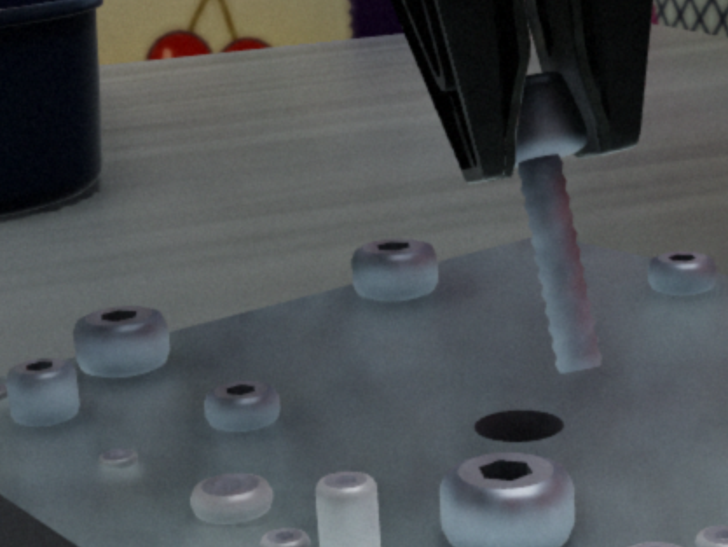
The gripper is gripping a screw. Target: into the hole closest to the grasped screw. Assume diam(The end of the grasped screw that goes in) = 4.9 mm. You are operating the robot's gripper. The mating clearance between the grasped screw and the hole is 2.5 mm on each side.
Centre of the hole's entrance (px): [518, 425]
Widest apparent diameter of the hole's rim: 90 px
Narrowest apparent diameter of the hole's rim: 32 px
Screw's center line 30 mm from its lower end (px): [525, 95]
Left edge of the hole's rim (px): [473, 426]
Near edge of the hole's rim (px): [518, 442]
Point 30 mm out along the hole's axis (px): [509, 161]
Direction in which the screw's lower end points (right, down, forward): [0.19, 0.98, -0.01]

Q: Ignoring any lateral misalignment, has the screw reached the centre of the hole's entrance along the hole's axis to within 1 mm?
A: No
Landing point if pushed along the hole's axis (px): [581, 438]

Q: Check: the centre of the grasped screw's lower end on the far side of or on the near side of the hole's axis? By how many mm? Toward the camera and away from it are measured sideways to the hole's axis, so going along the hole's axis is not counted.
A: Near side, 4.2 mm

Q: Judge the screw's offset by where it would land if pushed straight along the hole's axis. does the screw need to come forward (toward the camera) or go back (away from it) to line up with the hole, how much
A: back, 4.2 mm

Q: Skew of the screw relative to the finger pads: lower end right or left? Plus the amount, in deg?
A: Right, 1°

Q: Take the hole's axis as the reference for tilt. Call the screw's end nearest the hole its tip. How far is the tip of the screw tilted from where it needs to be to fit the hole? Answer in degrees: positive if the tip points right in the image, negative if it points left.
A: +10°

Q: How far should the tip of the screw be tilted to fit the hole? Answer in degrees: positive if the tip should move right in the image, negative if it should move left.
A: -10°

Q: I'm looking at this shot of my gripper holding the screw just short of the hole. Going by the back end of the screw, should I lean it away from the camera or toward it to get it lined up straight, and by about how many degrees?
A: Toward the camera, 17°
